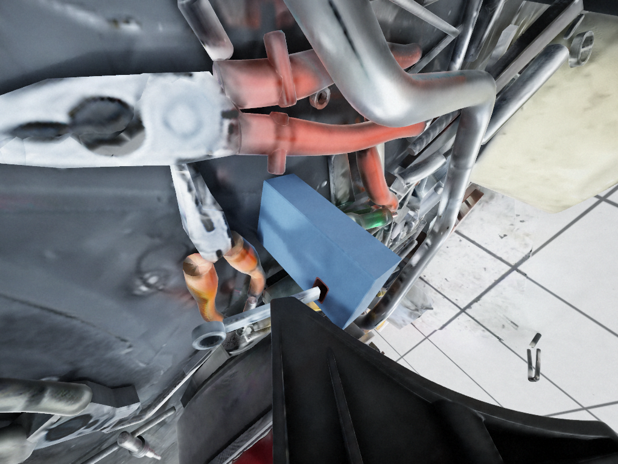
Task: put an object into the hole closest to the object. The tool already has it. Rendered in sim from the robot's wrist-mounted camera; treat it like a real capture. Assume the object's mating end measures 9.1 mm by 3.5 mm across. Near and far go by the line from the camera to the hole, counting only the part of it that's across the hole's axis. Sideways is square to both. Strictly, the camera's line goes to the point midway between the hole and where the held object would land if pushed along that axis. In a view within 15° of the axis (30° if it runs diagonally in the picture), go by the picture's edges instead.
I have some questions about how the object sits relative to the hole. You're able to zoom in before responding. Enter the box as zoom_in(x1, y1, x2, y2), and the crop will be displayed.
zoom_in(270, 260, 370, 360)
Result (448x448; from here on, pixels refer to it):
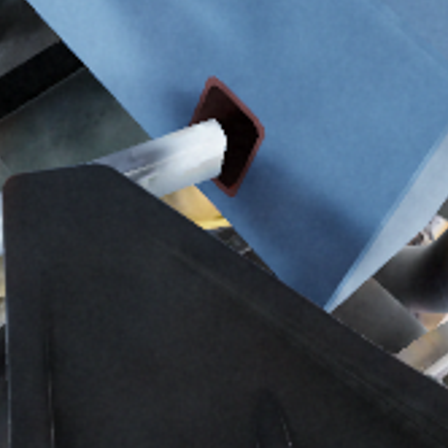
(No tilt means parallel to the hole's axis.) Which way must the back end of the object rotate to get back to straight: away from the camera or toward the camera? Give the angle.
Toward the camera, 16°
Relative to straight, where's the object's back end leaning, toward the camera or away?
It's leaning away from the camera.
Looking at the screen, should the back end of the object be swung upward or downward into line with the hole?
downward
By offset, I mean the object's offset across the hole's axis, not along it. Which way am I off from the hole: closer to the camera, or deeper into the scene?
Closer to the camera.
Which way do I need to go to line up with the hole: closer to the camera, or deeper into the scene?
Deeper into the scene.
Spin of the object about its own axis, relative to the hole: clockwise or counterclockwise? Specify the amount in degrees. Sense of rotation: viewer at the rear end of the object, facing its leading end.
3° counterclockwise
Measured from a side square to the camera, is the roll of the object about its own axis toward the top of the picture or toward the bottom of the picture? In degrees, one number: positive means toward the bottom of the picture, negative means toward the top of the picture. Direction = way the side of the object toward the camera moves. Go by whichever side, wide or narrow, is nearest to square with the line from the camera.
-28
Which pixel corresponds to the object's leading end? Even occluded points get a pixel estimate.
[216, 147]
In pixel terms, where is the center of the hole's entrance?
[222, 137]
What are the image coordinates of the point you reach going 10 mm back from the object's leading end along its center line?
[142, 173]
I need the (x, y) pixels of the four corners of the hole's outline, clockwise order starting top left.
[212, 79], [261, 130], [231, 193], [185, 144]
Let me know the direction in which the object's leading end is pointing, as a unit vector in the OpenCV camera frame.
[0.91, -0.24, 0.33]
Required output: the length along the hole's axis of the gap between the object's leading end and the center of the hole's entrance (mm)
6.7
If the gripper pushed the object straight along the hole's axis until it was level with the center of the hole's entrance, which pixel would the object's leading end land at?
[253, 122]
